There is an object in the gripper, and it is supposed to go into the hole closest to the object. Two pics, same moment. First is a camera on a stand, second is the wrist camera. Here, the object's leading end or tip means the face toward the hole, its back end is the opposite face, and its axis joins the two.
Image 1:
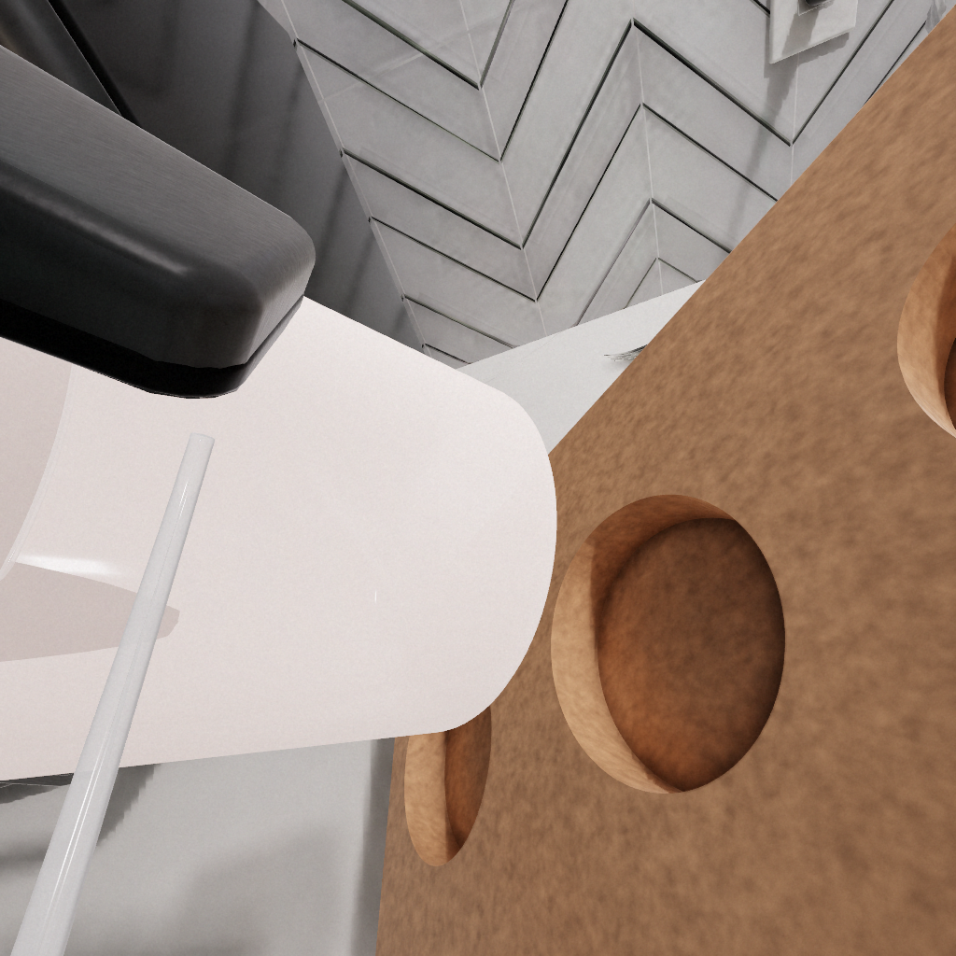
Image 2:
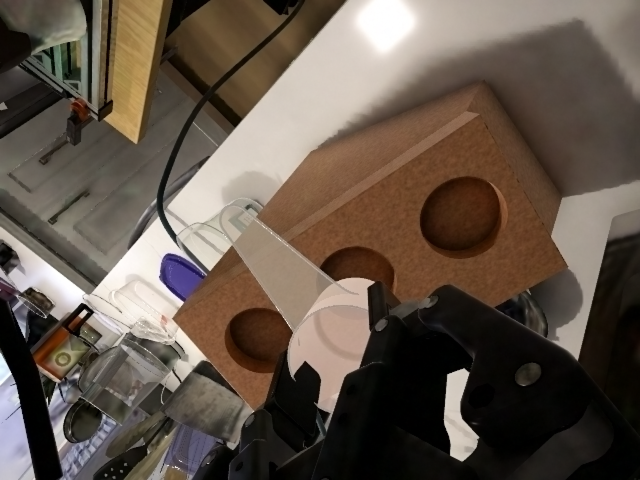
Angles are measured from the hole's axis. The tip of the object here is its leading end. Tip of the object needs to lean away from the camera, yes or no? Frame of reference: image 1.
No
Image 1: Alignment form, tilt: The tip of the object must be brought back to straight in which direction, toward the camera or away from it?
The tip must be brought back 8° toward the camera.
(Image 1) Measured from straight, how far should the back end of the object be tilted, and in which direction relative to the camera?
8°, away from the camera
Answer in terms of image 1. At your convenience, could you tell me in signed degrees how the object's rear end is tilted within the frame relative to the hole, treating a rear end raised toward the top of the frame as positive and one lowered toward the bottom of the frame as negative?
-7°
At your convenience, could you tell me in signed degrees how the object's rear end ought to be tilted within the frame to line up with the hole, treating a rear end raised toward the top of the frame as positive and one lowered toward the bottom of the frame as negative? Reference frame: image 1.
+7°
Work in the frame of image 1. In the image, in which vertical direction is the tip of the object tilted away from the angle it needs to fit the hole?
Up
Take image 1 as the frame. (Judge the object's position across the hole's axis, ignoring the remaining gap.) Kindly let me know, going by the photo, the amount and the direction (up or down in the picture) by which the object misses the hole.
Up, 2.2 mm
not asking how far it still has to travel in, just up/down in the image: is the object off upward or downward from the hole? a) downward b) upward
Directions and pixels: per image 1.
b
